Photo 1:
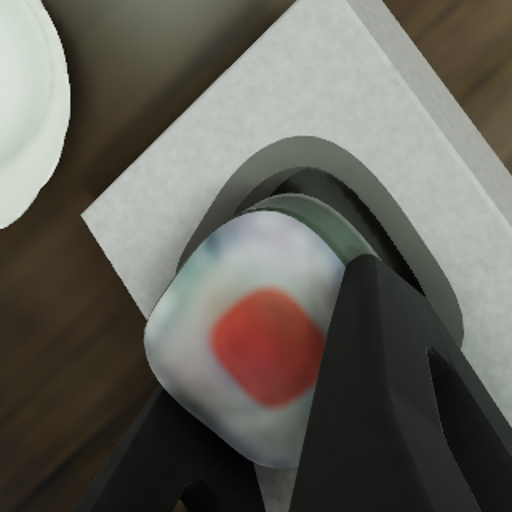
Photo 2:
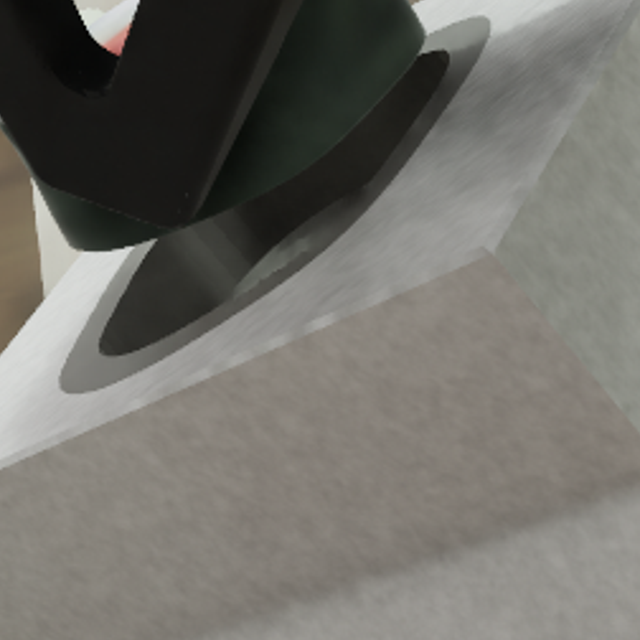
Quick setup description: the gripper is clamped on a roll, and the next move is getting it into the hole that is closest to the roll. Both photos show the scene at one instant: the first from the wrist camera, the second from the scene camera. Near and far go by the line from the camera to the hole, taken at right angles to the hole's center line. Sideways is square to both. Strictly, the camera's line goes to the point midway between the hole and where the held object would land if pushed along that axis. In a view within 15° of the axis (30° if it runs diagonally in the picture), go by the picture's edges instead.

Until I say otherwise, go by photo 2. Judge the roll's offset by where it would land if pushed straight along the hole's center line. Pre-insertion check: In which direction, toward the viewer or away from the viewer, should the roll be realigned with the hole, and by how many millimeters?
Away from the viewer, 1 mm
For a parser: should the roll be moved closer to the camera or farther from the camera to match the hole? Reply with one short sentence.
It should be moved farther from the camera.
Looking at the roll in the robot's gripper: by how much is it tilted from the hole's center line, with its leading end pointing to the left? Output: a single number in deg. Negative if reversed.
10
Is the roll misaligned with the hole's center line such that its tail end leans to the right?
yes
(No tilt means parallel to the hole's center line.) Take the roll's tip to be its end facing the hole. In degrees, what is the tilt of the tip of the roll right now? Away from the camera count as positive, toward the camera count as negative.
+3°
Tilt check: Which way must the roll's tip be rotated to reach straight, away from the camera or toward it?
The tip must be rotated 3° toward the camera.
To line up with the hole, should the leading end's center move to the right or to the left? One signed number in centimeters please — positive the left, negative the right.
0.2
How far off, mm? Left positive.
-2 mm
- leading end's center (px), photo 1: (298, 315)
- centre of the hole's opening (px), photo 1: (305, 298)
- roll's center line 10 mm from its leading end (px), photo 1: (277, 339)
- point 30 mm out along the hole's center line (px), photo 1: (196, 354)
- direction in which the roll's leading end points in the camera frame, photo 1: [0.27, -0.21, 0.94]
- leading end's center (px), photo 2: (247, 140)
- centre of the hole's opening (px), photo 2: (269, 198)
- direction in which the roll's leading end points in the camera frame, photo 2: [0.47, 0.84, 0.27]
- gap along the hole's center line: 0.6 cm
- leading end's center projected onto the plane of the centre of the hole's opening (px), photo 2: (286, 187)
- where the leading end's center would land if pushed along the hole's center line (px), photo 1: (314, 306)
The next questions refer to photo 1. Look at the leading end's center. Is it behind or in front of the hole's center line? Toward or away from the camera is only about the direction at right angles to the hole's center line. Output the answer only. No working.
in front
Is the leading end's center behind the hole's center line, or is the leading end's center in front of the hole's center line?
in front
